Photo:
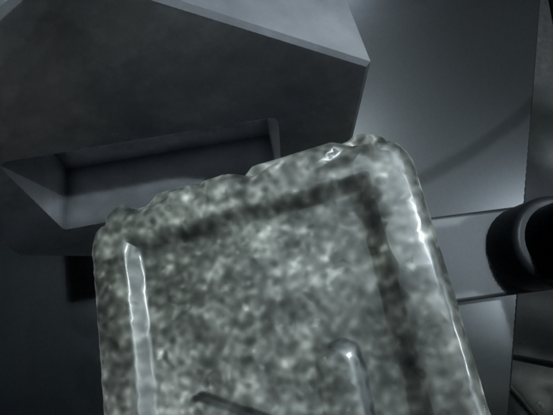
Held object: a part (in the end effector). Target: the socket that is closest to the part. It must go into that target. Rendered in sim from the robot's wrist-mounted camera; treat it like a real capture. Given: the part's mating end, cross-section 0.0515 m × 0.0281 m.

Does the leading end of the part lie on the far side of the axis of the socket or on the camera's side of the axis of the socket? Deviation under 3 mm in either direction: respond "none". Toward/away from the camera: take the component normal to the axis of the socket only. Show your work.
Leading end at [256, 188], socket at [159, 179]
Gap along the axis ≈ 12.4 mm
Pushed straight in, it lands at [244, 132]
Its miss has a component of 36.0 px towards the camera
Scale that way ≈ 2.84 px/mm
Offset = 36.0 / 2.84 = 12.7 mm
Final answer: camera's side
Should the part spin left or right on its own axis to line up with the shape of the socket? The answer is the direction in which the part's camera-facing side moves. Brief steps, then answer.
Across its leading end, its midline runs from [147, 221] to [378, 152]
Matched to the socket, that would run from [132, 212] to [374, 166]
So it's rolled about 17° left
Final answer: right
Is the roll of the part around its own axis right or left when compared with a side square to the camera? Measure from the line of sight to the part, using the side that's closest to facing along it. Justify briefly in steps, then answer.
Across its leading end, its midline runs from [147, 221] to [378, 152]
Square to the camera, that would run from [133, 213] to [375, 164]
So it's rolled about 14° left
Final answer: left
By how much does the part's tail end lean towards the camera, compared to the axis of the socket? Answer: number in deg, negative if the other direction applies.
-9
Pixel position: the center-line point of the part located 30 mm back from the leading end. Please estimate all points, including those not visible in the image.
[292, 363]
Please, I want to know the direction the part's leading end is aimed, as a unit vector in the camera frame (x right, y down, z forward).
[-0.20, -0.93, 0.30]
